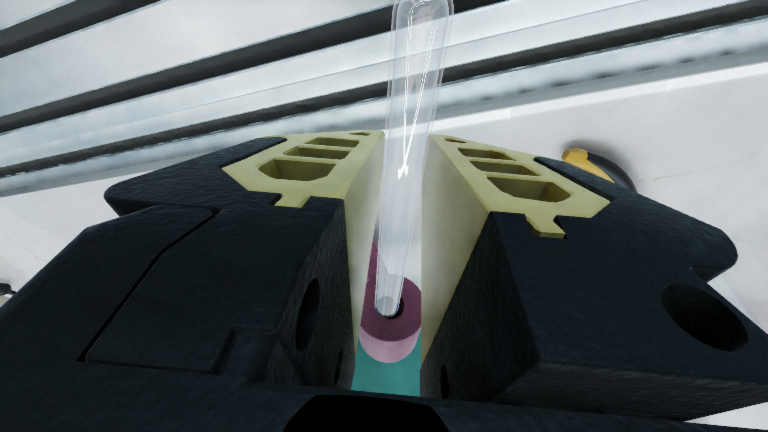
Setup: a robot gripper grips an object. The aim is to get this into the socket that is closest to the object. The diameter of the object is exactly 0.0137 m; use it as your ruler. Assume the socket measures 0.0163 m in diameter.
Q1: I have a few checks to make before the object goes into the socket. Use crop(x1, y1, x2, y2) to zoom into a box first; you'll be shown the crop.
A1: crop(330, 260, 430, 360)
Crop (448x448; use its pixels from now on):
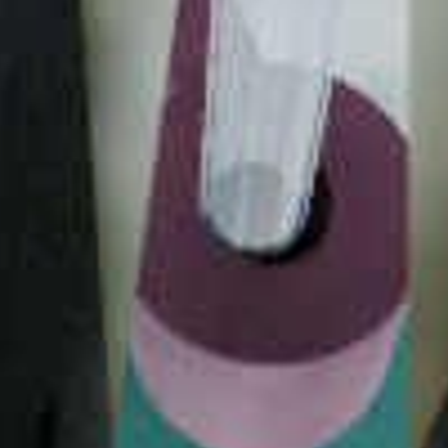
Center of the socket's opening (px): (270, 201)
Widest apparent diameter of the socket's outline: 126 px
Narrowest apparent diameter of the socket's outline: 120 px
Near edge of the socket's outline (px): (266, 263)
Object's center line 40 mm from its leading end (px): (274, 37)
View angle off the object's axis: 25.1°
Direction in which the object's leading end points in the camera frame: [-0.05, 0.67, 0.74]
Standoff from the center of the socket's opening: 2.0 mm
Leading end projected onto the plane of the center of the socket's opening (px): (253, 210)
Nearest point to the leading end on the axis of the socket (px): (271, 195)
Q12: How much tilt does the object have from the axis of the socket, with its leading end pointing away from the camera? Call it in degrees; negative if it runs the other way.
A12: -2.2
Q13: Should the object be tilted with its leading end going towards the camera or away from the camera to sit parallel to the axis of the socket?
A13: Away
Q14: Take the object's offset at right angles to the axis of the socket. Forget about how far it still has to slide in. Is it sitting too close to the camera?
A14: Yes
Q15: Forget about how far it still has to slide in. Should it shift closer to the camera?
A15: No
